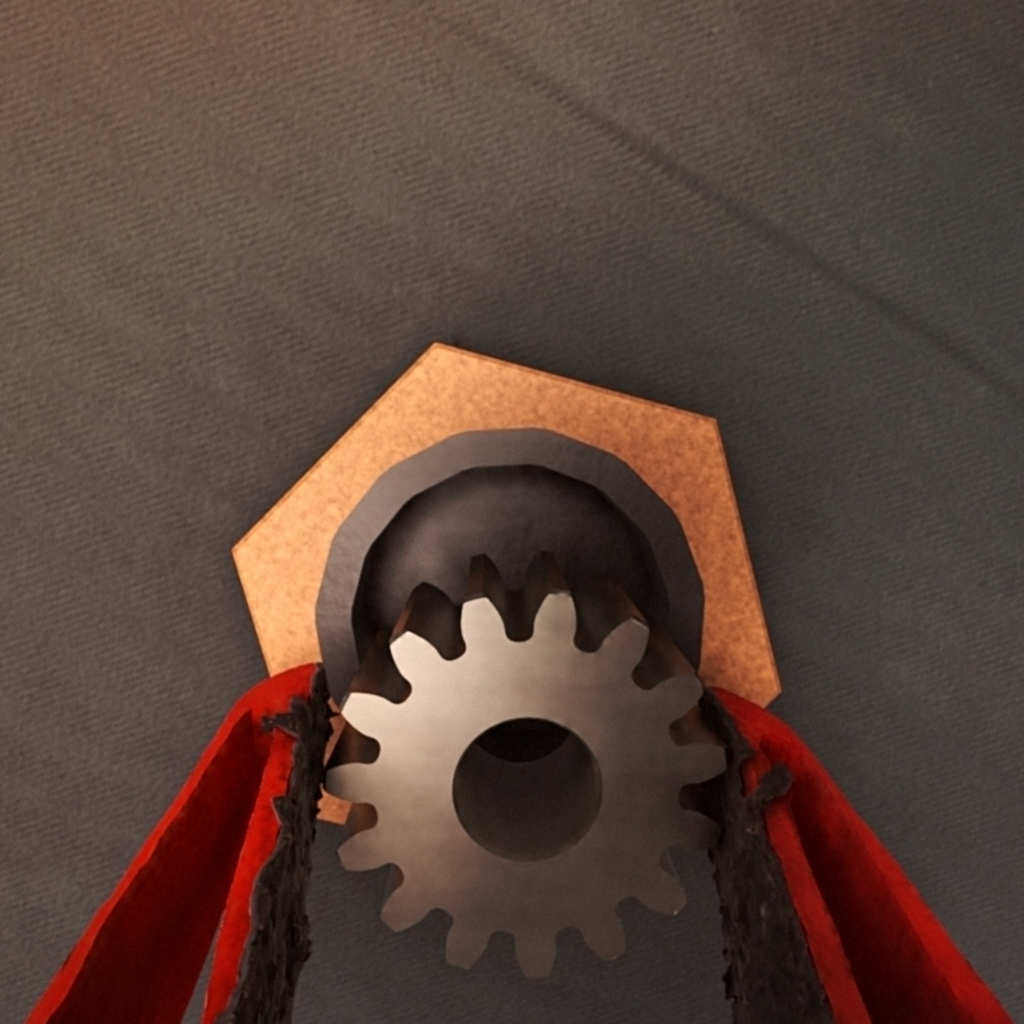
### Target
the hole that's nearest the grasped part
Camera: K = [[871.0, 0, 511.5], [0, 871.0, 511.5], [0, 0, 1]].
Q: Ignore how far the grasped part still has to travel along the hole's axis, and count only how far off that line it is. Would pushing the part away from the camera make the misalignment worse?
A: Yes
